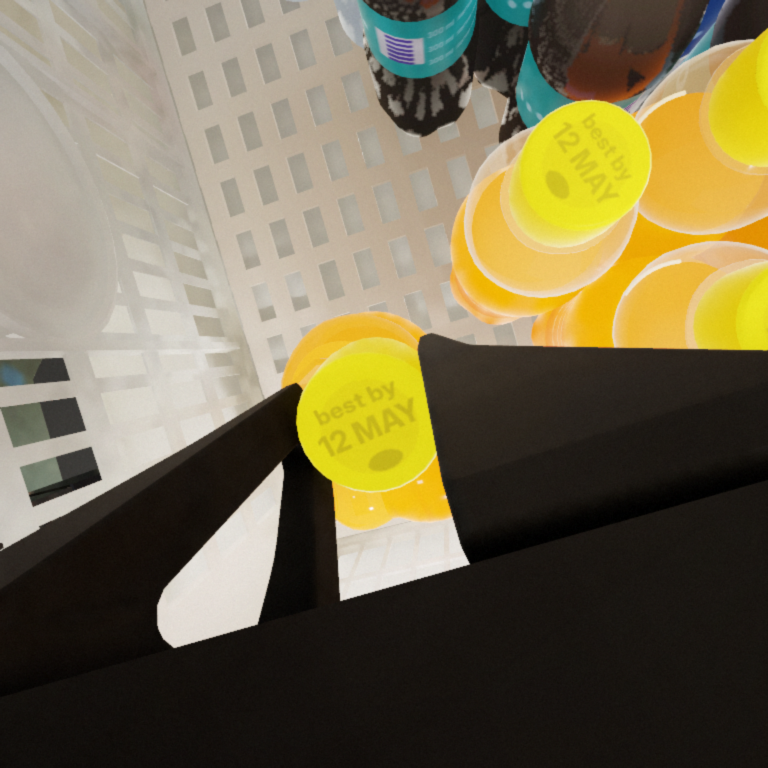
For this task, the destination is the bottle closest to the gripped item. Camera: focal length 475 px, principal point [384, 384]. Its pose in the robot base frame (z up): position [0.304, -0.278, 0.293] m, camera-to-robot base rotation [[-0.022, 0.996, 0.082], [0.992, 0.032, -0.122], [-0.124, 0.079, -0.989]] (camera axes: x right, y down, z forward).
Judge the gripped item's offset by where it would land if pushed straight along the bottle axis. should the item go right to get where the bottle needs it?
no
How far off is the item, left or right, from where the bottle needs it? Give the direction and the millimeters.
12.6 mm right
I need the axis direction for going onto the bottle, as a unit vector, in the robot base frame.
[0.00, 0.00, -1.00]
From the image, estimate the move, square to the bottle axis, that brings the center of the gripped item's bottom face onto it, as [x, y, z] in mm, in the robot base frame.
[2.6, -12.5, 0.0]
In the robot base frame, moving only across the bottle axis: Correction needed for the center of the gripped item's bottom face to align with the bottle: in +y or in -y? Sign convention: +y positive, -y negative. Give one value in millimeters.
-12.5
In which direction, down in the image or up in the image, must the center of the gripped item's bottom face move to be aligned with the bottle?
Down
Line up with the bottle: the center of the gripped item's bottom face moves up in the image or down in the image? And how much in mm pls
Down, 2.3 mm
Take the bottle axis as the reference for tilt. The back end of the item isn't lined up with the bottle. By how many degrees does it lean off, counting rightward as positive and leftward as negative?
+3°
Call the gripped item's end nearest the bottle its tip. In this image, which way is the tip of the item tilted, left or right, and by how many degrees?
Left, 3 degrees
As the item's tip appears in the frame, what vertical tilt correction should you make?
Tip tilted down
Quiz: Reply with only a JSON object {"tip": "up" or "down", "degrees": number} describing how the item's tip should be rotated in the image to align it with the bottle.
{"tip": "down", "degrees": 10}
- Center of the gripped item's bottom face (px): [377, 398]
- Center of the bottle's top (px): [331, 403]
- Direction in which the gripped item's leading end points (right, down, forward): [0.08, -0.25, 0.97]
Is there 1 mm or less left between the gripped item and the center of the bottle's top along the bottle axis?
No
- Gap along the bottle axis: 9.0 mm
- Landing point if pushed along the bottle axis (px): [382, 394]
